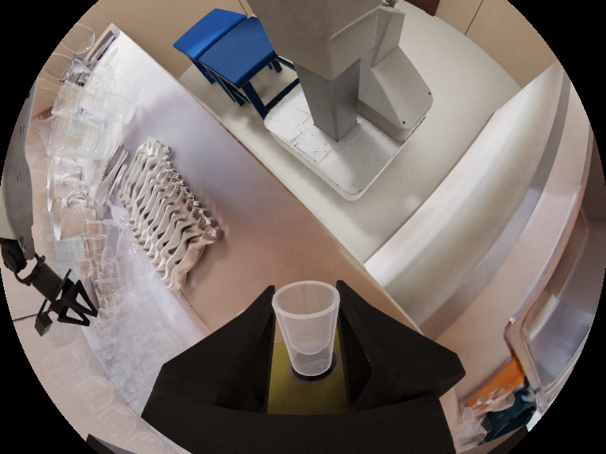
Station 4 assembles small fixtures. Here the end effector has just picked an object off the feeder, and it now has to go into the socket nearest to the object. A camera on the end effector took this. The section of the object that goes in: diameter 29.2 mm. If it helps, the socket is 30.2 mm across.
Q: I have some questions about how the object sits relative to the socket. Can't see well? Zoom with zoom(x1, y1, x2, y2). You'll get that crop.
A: zoom(250, 300, 390, 440)
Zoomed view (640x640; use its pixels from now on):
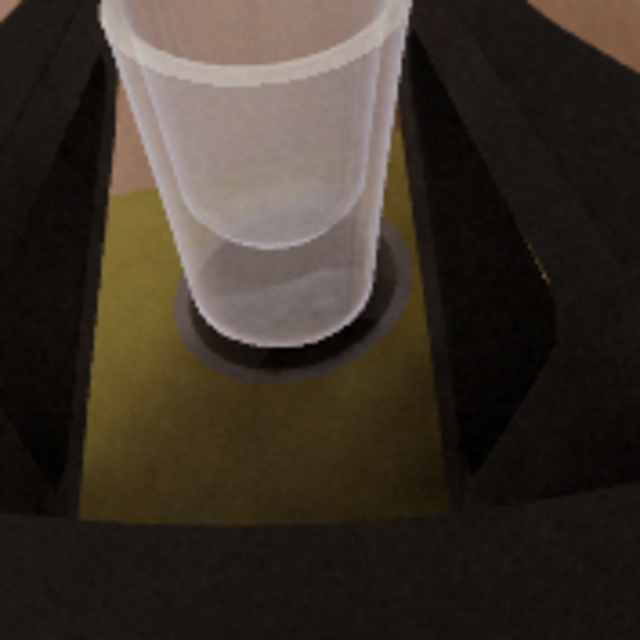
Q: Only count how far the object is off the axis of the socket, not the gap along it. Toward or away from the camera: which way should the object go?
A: Away from the camera
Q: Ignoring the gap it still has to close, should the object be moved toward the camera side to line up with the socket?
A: No
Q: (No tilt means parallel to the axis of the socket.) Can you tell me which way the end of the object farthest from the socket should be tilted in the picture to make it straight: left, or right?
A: Left
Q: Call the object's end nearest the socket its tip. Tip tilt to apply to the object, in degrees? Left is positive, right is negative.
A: -11°
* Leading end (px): [282, 282]
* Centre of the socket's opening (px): [291, 286]
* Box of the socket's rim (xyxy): [189, 210, 396, 370]
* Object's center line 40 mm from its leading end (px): [261, 60]
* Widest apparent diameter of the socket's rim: 213 px
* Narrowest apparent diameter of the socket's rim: 152 px
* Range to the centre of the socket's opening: 14.6 cm
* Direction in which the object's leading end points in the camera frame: [0.08, 0.97, 0.23]
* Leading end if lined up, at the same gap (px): [281, 263]
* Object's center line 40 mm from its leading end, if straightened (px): [193, 73]
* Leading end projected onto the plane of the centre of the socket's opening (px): [292, 305]
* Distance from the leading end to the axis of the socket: 3.7 mm
